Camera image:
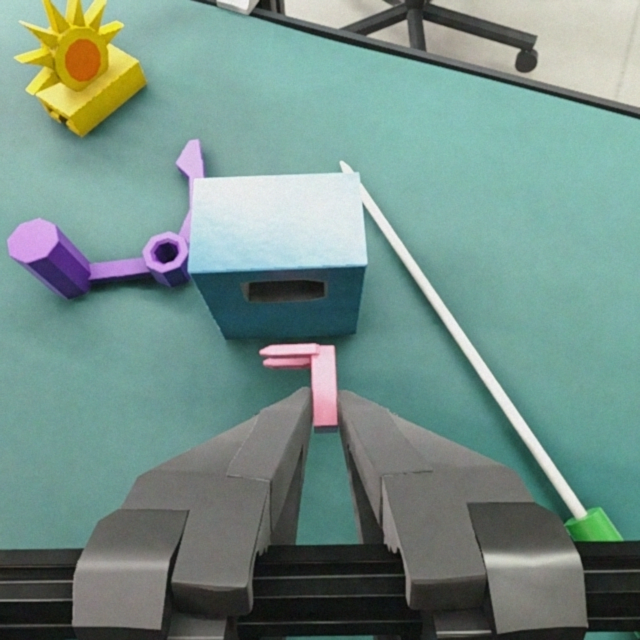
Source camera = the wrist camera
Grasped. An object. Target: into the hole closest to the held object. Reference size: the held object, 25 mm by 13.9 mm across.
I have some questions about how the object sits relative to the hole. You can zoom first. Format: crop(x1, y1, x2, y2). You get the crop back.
crop(230, 250, 390, 410)
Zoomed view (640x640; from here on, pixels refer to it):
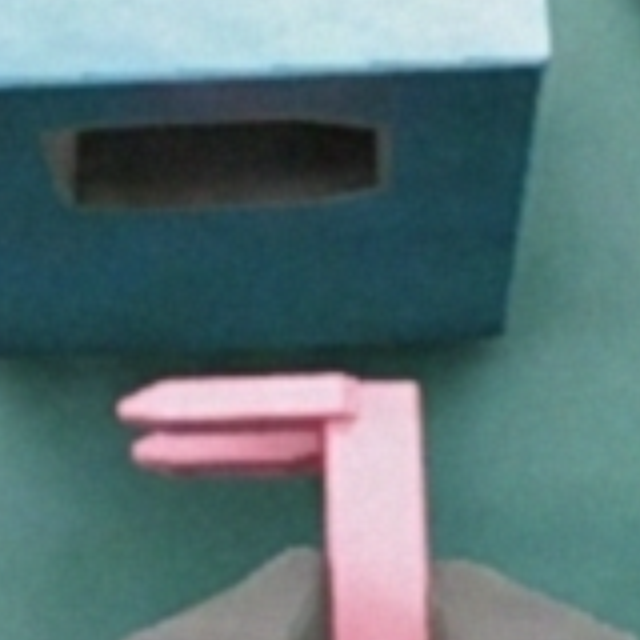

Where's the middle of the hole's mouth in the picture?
(221, 165)

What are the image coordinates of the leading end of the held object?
(271, 410)

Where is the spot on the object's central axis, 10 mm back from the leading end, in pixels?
(273, 519)

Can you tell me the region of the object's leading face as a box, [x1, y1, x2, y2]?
[120, 375, 415, 444]

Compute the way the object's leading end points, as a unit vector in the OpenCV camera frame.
[-0.04, -0.89, 0.45]

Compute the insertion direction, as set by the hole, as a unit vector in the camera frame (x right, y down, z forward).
[-0.04, -0.92, 0.39]

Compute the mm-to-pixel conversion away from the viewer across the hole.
5.2

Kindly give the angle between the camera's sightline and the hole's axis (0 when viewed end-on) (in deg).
63.3°

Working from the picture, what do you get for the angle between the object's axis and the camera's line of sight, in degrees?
66.9°

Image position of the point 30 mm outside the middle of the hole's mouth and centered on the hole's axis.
(226, 499)

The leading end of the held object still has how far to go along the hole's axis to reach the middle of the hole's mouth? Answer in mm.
19 mm

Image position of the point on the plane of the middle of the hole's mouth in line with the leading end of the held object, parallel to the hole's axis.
(266, 211)

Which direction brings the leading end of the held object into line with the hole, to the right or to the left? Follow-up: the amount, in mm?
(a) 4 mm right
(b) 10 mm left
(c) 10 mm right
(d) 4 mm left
d

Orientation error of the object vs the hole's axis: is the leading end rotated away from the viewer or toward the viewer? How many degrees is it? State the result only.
away, 3.6°

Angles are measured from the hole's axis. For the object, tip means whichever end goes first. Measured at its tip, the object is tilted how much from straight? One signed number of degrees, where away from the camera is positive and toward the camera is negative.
+3.6°

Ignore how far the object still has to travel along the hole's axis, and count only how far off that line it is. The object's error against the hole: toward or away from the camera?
Away

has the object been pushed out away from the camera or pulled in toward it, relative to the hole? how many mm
pushed out away from the camera, 9 mm
